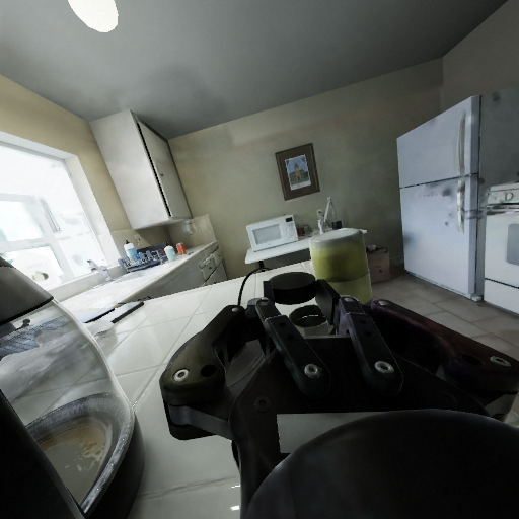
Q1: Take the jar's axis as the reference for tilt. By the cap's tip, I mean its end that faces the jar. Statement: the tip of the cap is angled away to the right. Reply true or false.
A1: false
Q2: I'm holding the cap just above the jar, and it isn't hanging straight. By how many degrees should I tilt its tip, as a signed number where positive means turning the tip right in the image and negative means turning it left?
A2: 5°
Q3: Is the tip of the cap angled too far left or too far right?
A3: Too far left
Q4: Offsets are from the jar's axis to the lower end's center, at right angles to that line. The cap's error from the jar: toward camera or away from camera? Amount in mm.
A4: Away from camera, 8.1 mm.
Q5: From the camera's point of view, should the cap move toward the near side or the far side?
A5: Toward the near side.
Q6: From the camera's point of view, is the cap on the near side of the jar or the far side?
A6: The far side.
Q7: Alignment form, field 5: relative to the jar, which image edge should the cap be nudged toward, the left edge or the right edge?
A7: Right edge
